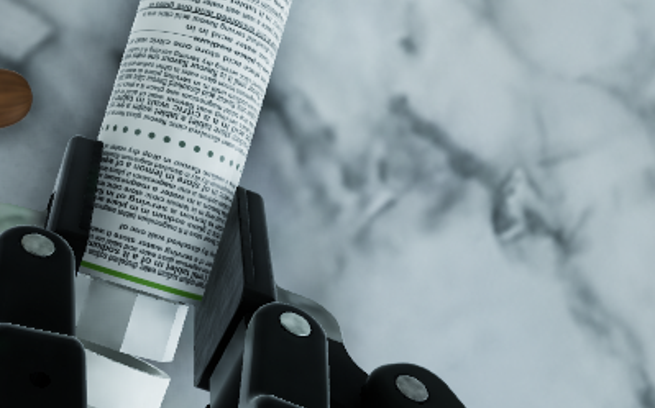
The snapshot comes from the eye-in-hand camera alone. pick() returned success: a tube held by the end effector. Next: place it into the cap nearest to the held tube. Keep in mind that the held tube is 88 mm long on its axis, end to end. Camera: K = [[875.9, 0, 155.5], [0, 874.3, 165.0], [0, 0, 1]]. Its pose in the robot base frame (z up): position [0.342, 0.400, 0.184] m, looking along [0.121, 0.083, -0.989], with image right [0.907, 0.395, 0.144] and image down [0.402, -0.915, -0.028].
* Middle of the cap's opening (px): [101, 348]
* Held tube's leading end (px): [113, 343]
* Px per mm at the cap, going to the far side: 0.5
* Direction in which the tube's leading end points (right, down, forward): [-0.29, 0.95, -0.11]
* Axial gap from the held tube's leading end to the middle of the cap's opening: 1.6 mm
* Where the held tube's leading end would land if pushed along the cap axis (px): [109, 351]

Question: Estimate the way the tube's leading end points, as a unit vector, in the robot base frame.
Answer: [0.11, -0.99, 0.04]

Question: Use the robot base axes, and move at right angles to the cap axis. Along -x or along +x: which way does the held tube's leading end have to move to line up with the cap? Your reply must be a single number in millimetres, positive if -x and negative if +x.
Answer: 1.9

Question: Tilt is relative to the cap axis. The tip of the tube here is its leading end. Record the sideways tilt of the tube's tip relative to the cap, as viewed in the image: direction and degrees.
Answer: Right, 6°

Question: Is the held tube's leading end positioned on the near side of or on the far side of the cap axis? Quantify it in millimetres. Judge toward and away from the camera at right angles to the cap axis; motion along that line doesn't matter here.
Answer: Unclear from this view: probably between 7.0 mm to the near side and 7.0 mm to the far side. I'd look again from closer, or from another side.

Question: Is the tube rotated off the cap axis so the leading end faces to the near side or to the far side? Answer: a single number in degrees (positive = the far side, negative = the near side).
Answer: 1

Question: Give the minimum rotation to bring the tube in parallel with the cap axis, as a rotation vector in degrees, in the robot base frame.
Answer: [0, 0, -6]

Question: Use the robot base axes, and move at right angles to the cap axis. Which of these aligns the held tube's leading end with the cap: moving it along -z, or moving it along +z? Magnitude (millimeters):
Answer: +z, 0.4 mm
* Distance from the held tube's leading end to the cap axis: 1.9 mm
